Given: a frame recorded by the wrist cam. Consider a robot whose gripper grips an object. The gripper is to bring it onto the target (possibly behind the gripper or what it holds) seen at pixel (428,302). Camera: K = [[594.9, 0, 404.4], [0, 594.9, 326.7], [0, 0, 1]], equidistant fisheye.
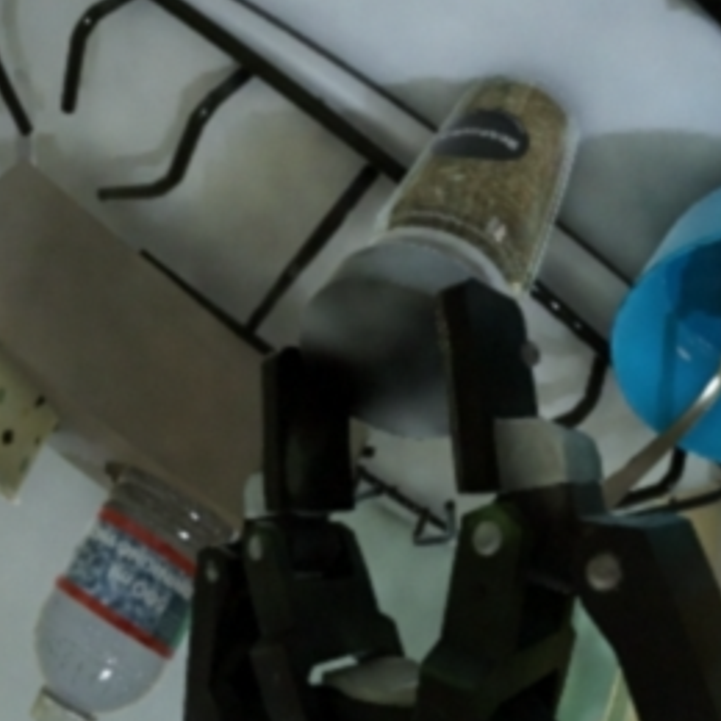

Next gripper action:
Tilt the object's tail end 10 deg away from the camera, pivoting on its leading end. Then push it straight on.
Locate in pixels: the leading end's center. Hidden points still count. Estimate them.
(412, 328)
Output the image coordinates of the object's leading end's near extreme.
(450, 256)
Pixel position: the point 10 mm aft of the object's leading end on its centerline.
(398, 356)
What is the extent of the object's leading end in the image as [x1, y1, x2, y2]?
[323, 242, 510, 400]
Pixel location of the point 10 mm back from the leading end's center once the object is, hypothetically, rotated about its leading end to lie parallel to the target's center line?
(395, 360)
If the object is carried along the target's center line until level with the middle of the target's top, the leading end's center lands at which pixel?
(426, 301)
